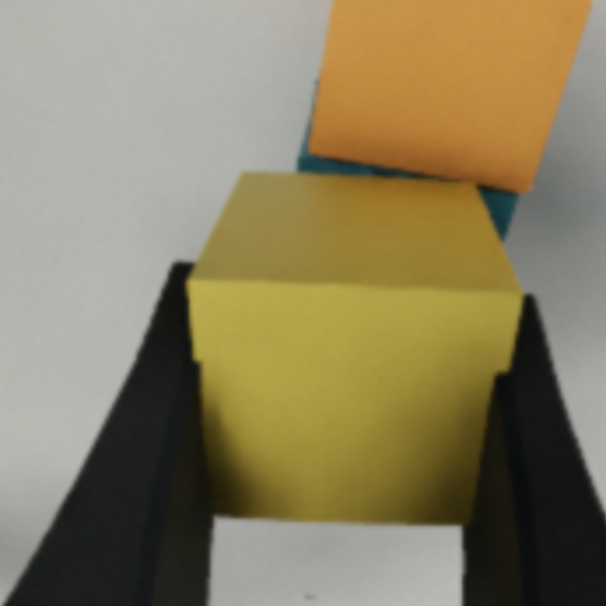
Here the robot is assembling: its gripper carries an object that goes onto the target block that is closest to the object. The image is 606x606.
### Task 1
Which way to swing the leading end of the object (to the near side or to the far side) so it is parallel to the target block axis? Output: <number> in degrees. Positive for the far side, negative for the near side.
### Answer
-9
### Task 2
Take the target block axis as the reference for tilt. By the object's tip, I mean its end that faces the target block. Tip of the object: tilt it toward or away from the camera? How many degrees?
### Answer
Toward, 9°
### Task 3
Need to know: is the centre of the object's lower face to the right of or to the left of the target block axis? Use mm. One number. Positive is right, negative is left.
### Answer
-6
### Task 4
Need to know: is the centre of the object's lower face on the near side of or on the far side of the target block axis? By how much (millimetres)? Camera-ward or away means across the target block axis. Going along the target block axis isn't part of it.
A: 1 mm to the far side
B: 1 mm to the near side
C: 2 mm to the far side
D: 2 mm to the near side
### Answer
D
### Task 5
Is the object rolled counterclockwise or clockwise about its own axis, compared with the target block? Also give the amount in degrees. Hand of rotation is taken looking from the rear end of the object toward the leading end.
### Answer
counterclockwise, 7°
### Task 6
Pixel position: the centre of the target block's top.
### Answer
(388, 267)
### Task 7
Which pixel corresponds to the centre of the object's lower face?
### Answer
(352, 280)
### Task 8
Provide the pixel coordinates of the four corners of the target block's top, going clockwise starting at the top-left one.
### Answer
(296, 155), (520, 197), (463, 360), (274, 331)
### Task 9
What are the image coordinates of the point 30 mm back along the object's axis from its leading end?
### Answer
(350, 378)
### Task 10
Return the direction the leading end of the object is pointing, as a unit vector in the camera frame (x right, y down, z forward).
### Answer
[-0.05, -0.52, 0.85]
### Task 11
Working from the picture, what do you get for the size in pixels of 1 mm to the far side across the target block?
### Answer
4.3
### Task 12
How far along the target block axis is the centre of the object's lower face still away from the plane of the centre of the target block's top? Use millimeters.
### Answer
8 mm
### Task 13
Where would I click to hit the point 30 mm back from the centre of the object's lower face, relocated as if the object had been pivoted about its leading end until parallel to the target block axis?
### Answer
(343, 401)
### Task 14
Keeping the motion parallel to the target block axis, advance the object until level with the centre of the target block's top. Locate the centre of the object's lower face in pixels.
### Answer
(354, 257)
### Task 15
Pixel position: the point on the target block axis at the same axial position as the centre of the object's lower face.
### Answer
(388, 291)
